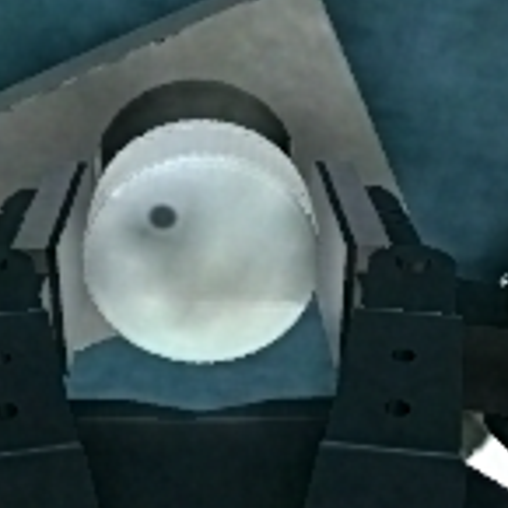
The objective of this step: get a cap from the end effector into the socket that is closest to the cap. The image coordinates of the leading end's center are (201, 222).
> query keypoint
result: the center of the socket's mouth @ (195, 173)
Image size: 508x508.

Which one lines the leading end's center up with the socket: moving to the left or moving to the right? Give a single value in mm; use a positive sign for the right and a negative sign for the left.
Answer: -1
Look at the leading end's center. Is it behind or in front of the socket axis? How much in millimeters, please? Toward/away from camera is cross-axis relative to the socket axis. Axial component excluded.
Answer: 0 mm
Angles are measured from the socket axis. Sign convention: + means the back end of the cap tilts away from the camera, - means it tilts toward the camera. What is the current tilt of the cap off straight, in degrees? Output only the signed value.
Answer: -5
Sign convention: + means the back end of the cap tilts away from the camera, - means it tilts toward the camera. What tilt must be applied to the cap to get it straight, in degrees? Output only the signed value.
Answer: +5
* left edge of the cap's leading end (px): (91, 225)
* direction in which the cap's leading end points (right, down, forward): [-0.05, -0.30, 0.95]
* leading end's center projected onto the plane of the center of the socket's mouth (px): (198, 171)
